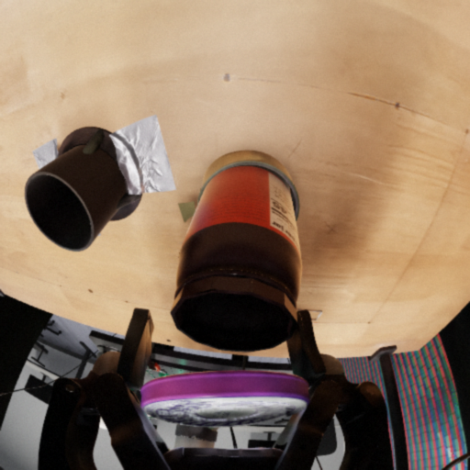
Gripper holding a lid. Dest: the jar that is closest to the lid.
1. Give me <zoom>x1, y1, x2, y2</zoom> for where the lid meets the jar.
<zoom>60, 180, 350, 470</zoom>
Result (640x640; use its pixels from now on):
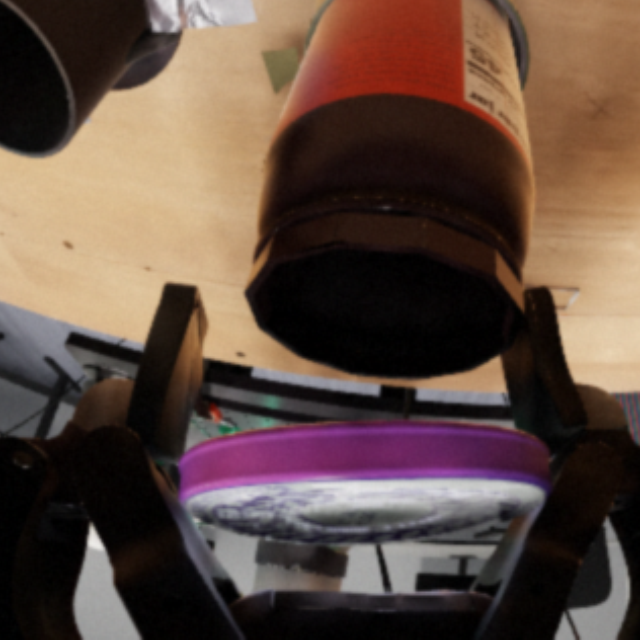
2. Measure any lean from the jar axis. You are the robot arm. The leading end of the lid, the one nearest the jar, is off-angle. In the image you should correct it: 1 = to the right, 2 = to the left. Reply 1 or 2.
1
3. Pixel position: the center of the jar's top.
(381,325)
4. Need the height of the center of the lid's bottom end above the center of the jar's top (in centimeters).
3.50 cm
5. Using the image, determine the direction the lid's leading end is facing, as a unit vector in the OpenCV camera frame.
[-0.06, -0.60, 0.80]
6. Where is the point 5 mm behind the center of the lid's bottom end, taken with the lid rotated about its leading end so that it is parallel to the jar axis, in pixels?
(362,507)
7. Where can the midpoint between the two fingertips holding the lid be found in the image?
(356,276)
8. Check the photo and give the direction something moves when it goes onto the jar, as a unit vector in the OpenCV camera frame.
[0.10, -0.63, 0.77]
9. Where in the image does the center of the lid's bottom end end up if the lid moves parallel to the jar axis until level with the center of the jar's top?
(384,325)
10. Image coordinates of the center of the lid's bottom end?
(365,482)
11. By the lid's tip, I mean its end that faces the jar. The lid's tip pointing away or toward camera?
away
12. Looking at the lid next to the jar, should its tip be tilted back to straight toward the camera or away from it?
Its tip should be tilted back toward the camera.
